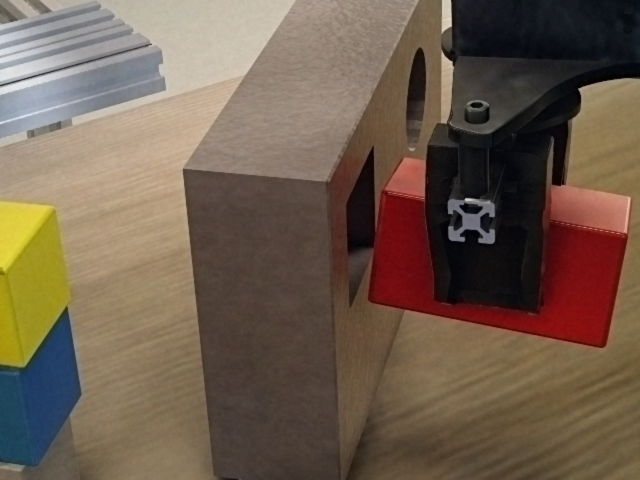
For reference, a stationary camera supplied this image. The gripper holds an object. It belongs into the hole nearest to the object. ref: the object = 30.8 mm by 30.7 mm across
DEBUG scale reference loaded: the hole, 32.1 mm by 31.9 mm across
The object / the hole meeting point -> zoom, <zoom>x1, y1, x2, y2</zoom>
<zoom>250, 40, 640, 430</zoom>
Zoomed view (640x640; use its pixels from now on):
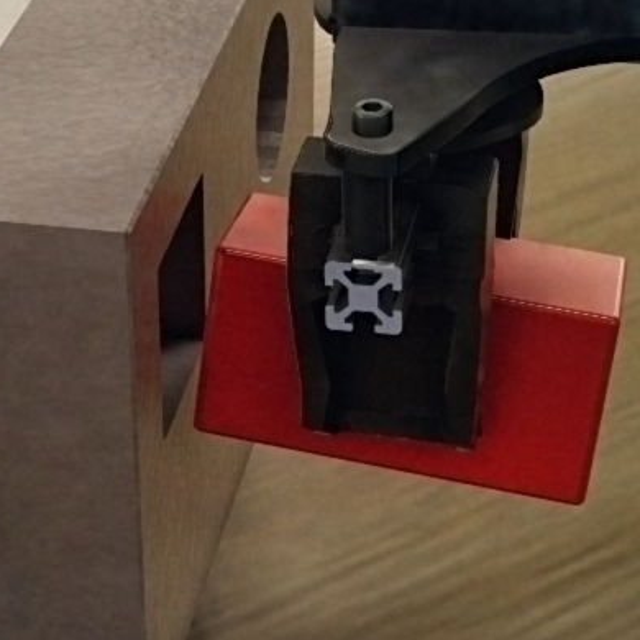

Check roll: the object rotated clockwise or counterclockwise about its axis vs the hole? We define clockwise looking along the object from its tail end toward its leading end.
Clockwise

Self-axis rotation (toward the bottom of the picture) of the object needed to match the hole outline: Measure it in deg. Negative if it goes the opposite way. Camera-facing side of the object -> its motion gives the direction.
12

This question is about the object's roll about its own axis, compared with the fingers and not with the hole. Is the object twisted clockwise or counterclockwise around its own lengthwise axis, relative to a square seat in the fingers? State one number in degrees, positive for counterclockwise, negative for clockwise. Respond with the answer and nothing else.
-12

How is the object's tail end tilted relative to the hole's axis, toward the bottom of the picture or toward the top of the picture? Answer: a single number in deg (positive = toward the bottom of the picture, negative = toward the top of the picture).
5

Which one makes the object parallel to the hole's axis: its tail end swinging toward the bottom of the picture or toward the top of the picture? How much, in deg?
Up, 5°

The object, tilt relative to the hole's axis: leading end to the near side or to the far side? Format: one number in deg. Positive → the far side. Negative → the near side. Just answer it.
-2

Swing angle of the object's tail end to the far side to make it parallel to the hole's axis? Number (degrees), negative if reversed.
-2

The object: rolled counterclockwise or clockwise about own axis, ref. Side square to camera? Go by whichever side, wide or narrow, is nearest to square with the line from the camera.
Counterclockwise

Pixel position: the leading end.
(219, 307)

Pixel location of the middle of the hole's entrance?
(183, 305)

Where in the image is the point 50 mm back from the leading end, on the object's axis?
(533, 366)

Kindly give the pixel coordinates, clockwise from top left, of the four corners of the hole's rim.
(202, 170), (206, 338), (163, 444), (157, 269)

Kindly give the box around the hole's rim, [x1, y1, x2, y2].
[157, 170, 206, 444]

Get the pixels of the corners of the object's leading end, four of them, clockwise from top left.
(249, 189), (226, 363), (188, 431), (212, 245)

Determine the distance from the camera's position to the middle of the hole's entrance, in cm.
37.7 cm

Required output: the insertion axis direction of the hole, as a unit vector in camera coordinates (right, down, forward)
[-0.97, -0.10, 0.23]

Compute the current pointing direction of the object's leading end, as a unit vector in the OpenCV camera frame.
[-0.97, -0.18, 0.18]

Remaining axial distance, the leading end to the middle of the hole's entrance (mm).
6.0 mm

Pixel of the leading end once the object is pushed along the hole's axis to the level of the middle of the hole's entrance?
(182, 304)

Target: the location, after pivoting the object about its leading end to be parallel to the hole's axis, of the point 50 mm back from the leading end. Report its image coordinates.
(537, 338)
